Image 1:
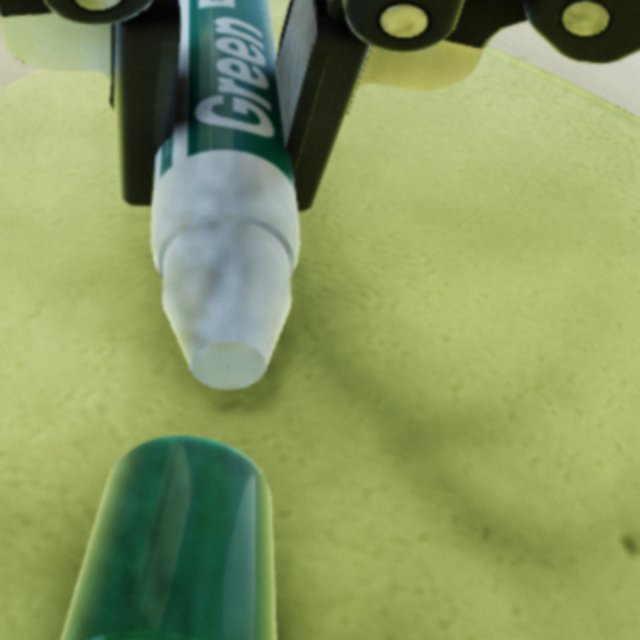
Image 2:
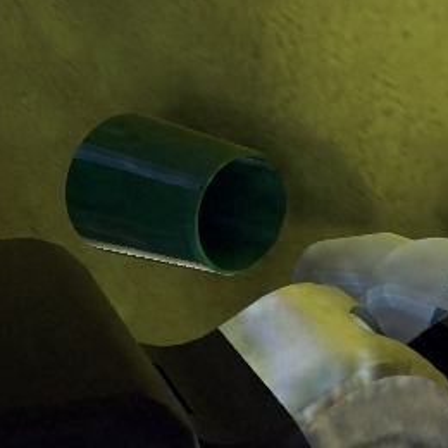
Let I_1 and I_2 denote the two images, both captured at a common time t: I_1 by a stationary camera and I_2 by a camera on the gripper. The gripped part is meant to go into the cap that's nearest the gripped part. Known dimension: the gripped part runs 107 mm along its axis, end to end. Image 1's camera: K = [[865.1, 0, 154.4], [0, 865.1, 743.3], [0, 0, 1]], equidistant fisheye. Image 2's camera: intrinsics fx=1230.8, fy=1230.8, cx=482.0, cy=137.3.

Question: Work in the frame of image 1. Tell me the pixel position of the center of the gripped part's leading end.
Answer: [228, 366]
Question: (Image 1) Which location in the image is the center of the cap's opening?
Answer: [189, 490]
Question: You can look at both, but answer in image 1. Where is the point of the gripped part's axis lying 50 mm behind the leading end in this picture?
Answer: [221, 114]
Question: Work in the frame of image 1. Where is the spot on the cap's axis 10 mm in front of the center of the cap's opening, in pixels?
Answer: [198, 420]
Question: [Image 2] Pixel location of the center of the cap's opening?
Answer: [242, 213]
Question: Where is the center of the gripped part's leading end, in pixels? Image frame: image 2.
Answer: [320, 274]
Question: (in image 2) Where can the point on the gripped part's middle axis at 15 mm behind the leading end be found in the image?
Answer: [404, 307]
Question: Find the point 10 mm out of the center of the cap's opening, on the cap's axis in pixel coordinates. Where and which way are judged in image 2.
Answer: [301, 229]
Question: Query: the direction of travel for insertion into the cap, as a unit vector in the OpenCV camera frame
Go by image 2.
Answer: [-0.81, -0.15, 0.56]
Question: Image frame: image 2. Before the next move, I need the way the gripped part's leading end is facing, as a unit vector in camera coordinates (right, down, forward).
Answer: [-0.70, -0.17, 0.69]
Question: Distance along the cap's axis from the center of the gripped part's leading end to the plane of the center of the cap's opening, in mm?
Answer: 15.1 mm
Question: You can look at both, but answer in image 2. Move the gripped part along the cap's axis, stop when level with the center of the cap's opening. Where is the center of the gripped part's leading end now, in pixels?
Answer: [230, 248]
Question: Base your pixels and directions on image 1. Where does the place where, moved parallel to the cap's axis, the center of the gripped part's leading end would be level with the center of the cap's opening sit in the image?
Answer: [218, 468]
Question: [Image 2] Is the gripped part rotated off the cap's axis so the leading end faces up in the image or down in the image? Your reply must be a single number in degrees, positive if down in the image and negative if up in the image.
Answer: -3
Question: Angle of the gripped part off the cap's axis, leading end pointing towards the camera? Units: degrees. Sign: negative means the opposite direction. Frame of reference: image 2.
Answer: -9
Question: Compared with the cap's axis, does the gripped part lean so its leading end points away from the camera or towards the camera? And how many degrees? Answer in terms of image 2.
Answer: Away, 9°
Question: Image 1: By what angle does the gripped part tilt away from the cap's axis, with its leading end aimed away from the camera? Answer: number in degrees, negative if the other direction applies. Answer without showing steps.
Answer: 8
